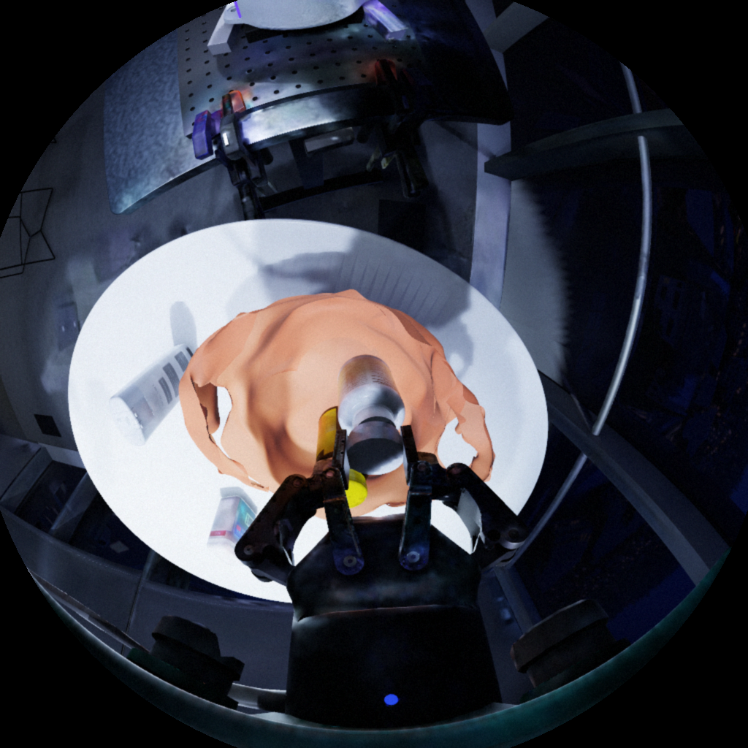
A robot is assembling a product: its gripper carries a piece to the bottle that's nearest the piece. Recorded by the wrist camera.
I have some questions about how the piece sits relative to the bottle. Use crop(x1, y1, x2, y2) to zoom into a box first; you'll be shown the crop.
crop(330, 370, 430, 470)
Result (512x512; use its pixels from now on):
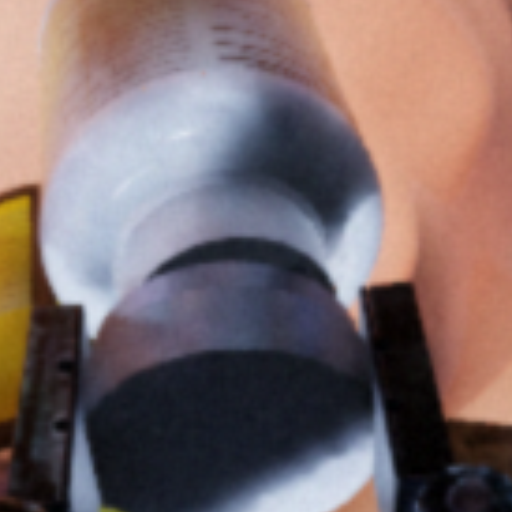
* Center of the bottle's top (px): (233, 326)
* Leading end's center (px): (226, 358)
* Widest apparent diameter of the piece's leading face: 267 px
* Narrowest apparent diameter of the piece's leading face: 179 px
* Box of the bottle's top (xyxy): [123, 236, 341, 409]
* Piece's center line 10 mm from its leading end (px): (230, 414)
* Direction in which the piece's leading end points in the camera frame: [-0.04, -0.56, 0.83]
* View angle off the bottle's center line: 39 degrees
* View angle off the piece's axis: 48 degrees
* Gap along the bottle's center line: 14.0 mm
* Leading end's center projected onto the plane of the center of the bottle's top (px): (214, 296)
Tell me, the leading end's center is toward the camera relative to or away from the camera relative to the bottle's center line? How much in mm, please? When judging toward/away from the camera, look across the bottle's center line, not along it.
6.1 mm toward
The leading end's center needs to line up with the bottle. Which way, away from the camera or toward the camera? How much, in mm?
6.1 mm away
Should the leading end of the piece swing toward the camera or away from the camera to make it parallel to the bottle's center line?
Away
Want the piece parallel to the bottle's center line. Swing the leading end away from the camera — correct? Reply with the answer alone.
Yes
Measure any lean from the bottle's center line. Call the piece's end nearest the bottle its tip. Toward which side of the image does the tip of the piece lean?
Right
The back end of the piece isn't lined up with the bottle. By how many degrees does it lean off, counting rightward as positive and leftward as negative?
-6°
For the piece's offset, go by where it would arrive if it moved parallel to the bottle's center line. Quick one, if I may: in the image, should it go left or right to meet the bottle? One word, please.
right
